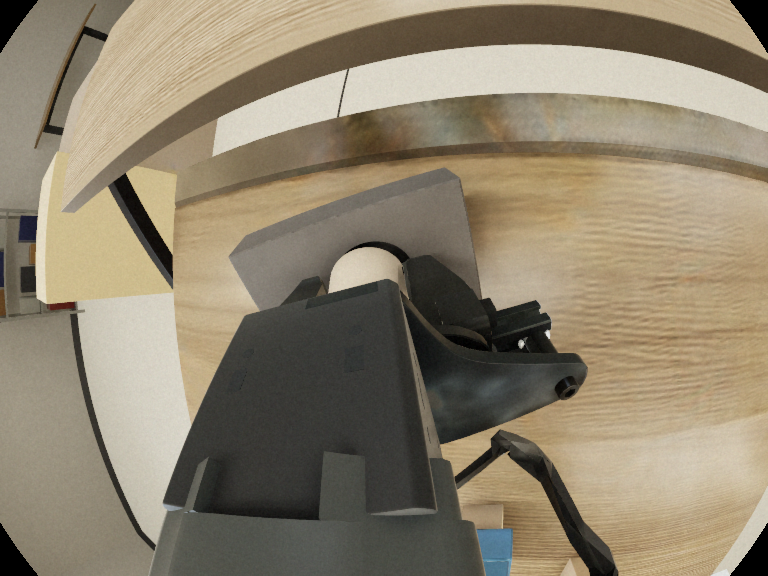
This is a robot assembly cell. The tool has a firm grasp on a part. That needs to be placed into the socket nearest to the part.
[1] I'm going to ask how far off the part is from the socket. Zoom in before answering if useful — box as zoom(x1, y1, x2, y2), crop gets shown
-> zoom(260, 190, 430, 360)
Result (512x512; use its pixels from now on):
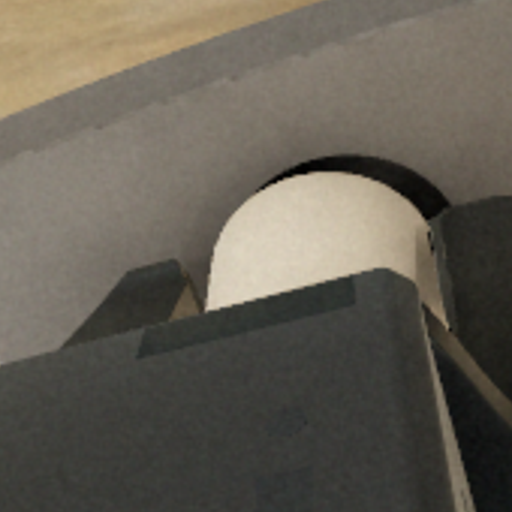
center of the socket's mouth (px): x=345, y=264
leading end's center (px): x=325, y=271
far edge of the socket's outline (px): x=351, y=363
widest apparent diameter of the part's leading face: 226 px
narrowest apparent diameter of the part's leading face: 190 px
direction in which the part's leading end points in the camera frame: [-0.07, -0.53, 0.84]
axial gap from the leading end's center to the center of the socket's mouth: 2 mm
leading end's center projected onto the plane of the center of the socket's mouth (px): x=325, y=264
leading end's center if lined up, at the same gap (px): x=346, y=271

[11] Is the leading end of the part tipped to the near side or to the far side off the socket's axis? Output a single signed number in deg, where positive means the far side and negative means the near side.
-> -0.5

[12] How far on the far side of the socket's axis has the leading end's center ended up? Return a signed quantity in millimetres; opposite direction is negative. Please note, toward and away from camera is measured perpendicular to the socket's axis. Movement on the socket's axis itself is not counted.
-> 0
